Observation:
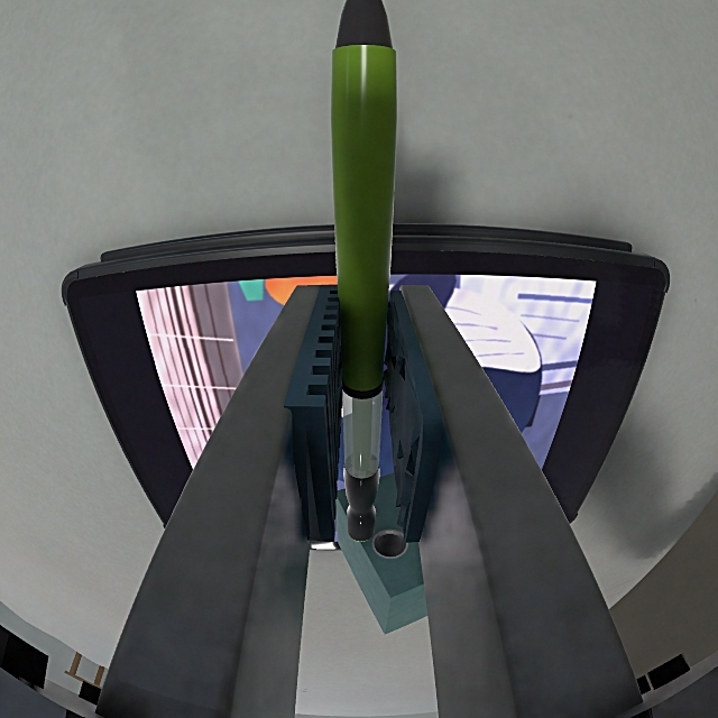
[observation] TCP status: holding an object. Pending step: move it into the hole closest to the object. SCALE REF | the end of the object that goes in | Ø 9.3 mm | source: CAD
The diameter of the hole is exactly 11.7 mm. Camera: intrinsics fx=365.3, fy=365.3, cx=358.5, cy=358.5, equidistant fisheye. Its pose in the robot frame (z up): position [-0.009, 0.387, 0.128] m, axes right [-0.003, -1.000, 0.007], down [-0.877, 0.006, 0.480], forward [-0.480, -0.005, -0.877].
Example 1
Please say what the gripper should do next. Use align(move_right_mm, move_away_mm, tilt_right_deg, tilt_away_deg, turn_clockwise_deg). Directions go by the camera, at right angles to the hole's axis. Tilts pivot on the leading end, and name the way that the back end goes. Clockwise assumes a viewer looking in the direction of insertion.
align(10.6, 0.4, -1, 8, 0)
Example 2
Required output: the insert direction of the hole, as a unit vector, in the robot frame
[-1.00, 0.00, 0.00]
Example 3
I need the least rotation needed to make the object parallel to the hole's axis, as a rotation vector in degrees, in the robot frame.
[0, 8, 0]
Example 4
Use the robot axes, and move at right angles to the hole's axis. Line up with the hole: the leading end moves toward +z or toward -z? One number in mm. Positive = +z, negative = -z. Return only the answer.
0.5
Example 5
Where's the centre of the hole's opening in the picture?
(390, 543)
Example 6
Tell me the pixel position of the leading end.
(361, 531)
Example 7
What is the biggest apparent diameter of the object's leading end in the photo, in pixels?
27 px
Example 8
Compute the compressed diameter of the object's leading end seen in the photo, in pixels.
23 px
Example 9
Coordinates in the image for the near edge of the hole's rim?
(389, 556)
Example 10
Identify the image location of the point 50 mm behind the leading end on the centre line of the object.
(361, 441)
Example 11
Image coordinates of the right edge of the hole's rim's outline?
(406, 543)
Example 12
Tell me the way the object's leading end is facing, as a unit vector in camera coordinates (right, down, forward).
[0.00, 0.80, 0.60]
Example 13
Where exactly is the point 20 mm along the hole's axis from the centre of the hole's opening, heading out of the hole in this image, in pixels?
(393, 511)
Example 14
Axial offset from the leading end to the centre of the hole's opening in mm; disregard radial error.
8.0 mm
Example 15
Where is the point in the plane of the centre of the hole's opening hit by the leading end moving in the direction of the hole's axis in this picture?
(361, 543)
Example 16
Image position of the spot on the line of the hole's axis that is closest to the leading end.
(391, 531)
